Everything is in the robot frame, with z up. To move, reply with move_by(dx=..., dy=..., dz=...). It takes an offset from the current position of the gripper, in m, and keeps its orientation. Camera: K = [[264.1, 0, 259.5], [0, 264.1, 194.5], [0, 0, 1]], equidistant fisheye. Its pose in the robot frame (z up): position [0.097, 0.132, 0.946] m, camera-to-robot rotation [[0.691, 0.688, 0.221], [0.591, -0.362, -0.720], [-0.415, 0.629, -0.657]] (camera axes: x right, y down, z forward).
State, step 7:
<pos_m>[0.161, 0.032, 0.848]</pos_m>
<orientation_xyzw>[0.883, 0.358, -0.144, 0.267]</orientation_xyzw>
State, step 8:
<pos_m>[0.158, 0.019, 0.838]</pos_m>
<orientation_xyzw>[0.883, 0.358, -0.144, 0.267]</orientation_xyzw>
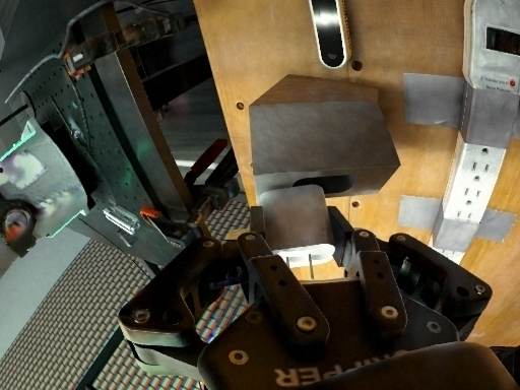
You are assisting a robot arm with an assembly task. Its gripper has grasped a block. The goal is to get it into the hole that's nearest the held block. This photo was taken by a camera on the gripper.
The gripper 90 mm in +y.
move_by(dx=0.000, dy=0.090, dz=0.000)
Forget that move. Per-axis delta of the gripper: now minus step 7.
[-0.003, -0.013, -0.010]
